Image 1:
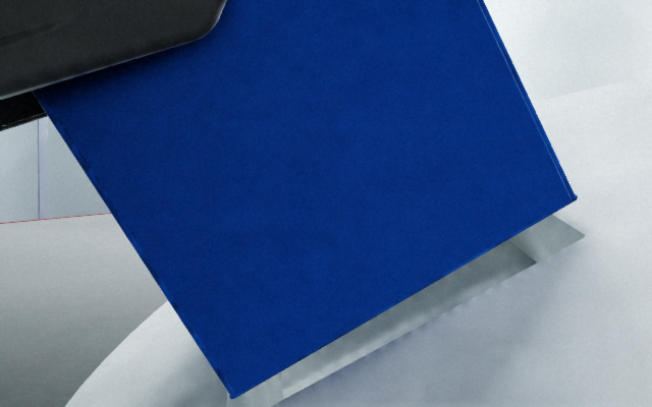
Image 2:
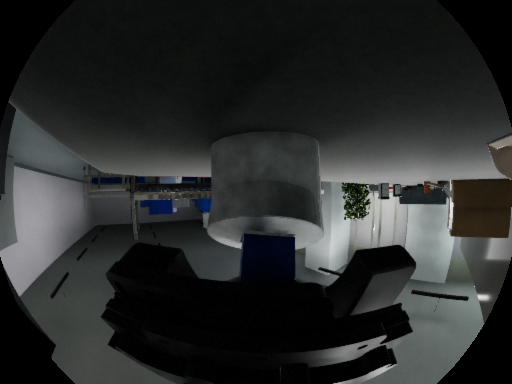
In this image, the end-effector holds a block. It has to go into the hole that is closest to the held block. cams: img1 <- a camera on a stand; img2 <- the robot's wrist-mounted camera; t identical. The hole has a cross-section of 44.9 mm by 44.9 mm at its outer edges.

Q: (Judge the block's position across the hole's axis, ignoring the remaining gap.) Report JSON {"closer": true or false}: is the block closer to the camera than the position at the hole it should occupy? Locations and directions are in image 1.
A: {"closer": false}
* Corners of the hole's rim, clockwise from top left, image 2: (245, 229), (296, 234), (280, 246), (239, 242)
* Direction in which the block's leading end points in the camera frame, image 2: [0.05, -0.85, 0.52]
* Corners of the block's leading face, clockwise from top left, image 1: (228, 282), (454, 151), (580, 199), (231, 402)
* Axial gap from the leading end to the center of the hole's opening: 2.6 mm

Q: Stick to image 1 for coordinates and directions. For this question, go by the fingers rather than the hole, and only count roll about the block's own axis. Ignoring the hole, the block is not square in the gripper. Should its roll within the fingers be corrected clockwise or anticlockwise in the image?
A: Anticlockwise

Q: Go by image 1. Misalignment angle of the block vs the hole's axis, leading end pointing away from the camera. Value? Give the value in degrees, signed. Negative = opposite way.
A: -1

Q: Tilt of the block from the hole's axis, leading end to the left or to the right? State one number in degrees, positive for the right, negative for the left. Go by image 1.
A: 0
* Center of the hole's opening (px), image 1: (372, 269)
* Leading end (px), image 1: (367, 249)
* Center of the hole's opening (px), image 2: (265, 239)
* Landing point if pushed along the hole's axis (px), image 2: (265, 239)
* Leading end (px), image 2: (265, 242)
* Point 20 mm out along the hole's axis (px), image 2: (264, 259)
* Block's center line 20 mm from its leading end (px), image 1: (297, 124)

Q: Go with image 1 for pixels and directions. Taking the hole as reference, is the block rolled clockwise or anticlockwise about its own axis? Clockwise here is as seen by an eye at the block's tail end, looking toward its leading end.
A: Anticlockwise

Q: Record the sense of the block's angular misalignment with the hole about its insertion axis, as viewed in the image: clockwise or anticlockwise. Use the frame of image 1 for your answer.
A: anticlockwise
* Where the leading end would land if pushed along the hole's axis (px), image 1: (376, 264)
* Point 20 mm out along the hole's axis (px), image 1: (303, 144)
